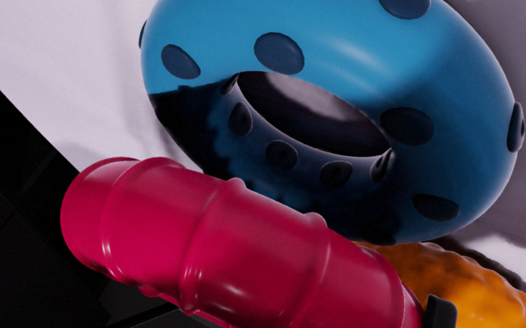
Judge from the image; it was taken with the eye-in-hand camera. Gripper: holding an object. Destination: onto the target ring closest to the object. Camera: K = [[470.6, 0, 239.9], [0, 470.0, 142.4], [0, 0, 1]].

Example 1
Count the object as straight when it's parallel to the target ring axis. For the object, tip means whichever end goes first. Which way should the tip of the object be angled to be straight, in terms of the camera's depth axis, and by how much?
Away from the camera, 7°
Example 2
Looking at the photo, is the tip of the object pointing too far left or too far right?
It's pointing too far left.
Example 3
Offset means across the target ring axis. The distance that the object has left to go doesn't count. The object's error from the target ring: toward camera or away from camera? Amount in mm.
Away from camera, 20.4 mm.
